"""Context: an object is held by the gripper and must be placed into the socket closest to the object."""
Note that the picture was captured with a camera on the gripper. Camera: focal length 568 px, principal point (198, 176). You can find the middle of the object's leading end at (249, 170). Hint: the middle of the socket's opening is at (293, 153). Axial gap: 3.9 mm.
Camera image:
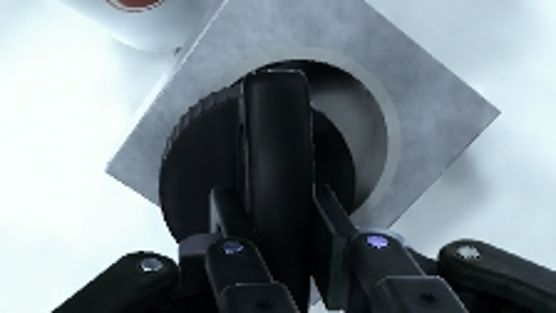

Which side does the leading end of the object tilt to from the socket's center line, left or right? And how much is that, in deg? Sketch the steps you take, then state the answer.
Leading end at (249, 170)
50 mm back along its center line: (271, 227)
If it were straight, that would be at (260, 233)
The difference has a component of 12.6 px right
At about 3.34 px/mm, that's 12.6 / 3.34 = 3.8 mm
Its back end leans asin(3.8 / 50) = 4° that way, so its leading end points left
Answer: 4 deg left
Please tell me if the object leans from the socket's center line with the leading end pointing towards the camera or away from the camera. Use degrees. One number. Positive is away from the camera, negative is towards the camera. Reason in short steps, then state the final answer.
If it were straight, the object would be seen about 23° from end-on
It's seen about 21° from end-on
Its back end leans 23 - 21 = 2° towards the camera, so its leading end points away from the camera
Answer: 2
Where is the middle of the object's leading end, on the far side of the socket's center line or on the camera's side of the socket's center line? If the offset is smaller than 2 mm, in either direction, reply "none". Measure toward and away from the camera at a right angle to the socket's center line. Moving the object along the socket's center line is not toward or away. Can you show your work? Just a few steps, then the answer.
Leading end at (249, 170), socket at (293, 153)
Gap along the axis ≈ 3.9 mm
Pushed straight in, it lands at (249, 166)
Its miss has a component of 1.1 px away from the camera
Scale that way ≈ 2.4 px/mm
Offset = 1.1 / 2.4 = 0.5 mm
Answer: none
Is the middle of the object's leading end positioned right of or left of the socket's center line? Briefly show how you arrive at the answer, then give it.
Leading end at (249, 170), socket at (293, 153)
Gap along the axis ≈ 3.9 mm
Pushed straight in, it lands at (249, 166)
Its miss has a component of 45.9 px left
Scale that way ≈ 2.61 px/mm
Offset = 45.9 / 2.61 = 17.6 mm
Answer: Left
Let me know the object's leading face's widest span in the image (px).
179
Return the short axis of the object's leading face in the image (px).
165
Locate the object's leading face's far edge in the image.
(271, 246)
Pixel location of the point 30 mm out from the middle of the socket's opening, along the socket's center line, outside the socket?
(305, 185)
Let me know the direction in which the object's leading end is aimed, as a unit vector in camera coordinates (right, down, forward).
[-0.05, -0.35, 0.94]
